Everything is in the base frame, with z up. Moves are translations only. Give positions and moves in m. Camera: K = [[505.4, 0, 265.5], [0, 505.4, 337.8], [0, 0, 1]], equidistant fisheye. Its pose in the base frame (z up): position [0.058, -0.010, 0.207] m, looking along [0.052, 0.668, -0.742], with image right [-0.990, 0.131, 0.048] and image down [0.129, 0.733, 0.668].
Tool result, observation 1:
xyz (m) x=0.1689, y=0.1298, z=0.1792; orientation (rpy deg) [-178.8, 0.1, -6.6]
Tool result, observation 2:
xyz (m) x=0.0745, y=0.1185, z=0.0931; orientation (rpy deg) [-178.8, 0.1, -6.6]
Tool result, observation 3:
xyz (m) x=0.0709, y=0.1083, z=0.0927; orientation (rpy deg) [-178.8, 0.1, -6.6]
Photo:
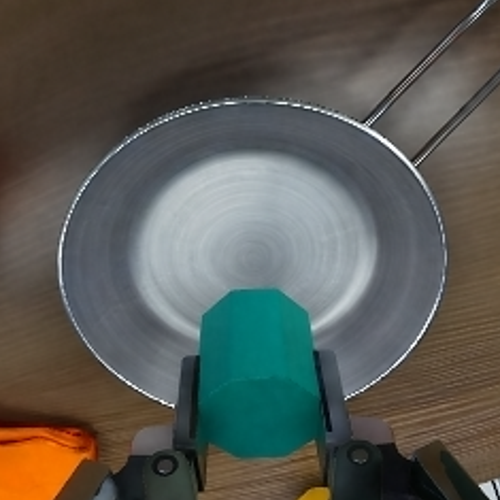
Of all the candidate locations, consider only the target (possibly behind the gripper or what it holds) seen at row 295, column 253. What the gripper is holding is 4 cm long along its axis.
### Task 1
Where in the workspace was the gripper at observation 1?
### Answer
x=0.1689, y=0.1298, z=0.1792

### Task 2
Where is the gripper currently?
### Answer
x=0.0709, y=0.1083, z=0.0927
